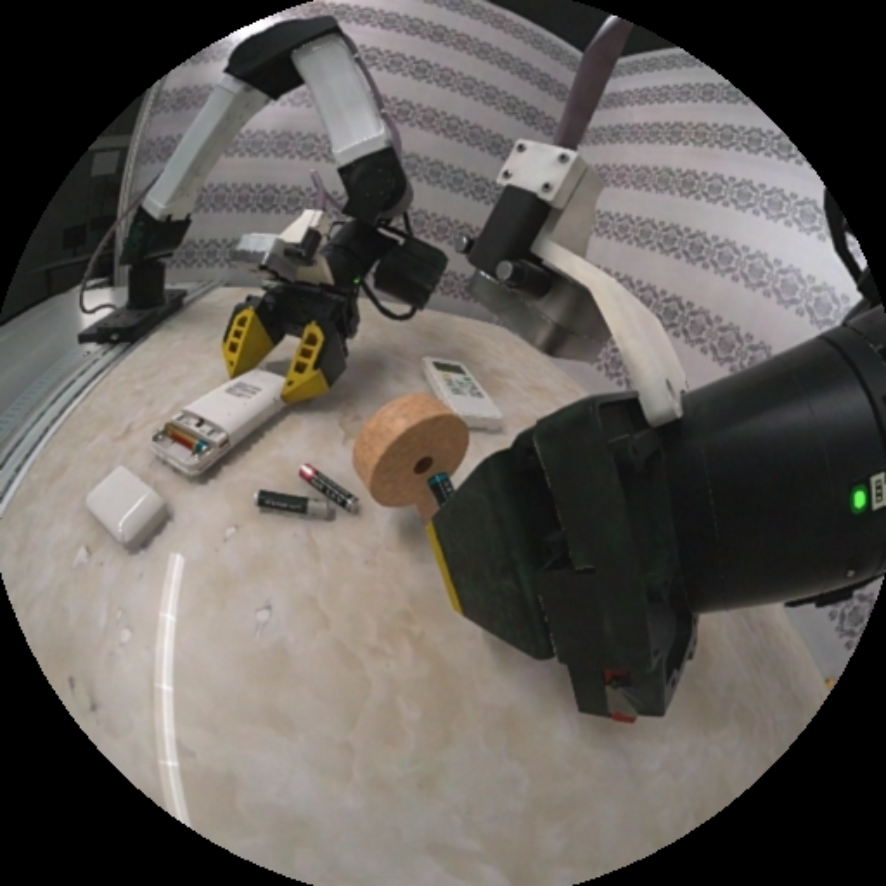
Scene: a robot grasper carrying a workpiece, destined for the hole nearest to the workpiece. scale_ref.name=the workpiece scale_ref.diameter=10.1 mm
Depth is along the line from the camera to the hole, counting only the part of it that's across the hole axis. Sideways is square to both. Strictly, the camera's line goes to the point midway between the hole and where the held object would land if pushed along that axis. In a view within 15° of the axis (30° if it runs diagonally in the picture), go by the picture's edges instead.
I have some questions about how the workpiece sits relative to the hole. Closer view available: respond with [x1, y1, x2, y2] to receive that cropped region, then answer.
[340, 390, 520, 570]
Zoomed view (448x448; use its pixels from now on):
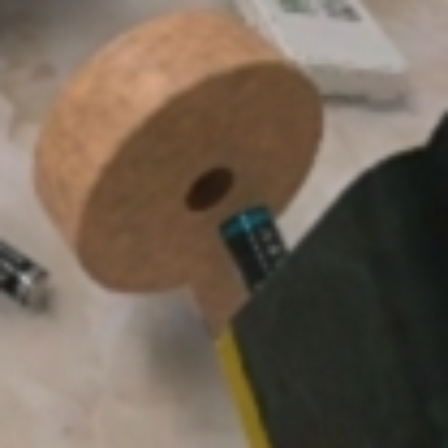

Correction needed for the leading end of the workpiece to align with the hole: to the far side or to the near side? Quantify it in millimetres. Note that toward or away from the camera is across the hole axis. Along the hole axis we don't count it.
near side, 2.5 mm

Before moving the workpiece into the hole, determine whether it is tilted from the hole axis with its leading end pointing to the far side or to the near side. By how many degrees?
near side, 19°

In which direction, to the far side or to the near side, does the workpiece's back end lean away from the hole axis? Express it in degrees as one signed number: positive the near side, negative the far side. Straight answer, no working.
-19

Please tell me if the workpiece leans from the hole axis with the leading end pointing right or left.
right

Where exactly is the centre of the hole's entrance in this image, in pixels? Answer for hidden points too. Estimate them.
[210, 189]

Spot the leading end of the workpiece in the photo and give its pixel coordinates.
[241, 214]

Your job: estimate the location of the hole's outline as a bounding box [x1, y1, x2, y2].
[185, 166, 234, 211]

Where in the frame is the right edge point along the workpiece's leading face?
[266, 202]

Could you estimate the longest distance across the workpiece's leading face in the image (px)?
55 px

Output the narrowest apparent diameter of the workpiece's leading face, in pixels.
10 px

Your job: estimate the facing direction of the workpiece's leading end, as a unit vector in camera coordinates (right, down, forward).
[-0.41, -0.87, 0.26]

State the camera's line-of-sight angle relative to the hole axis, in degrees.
57°

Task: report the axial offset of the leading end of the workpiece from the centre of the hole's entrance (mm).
7.0 mm

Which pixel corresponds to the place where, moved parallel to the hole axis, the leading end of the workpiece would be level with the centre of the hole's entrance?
[220, 190]

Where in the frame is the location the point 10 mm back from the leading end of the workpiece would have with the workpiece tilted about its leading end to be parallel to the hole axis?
[274, 250]
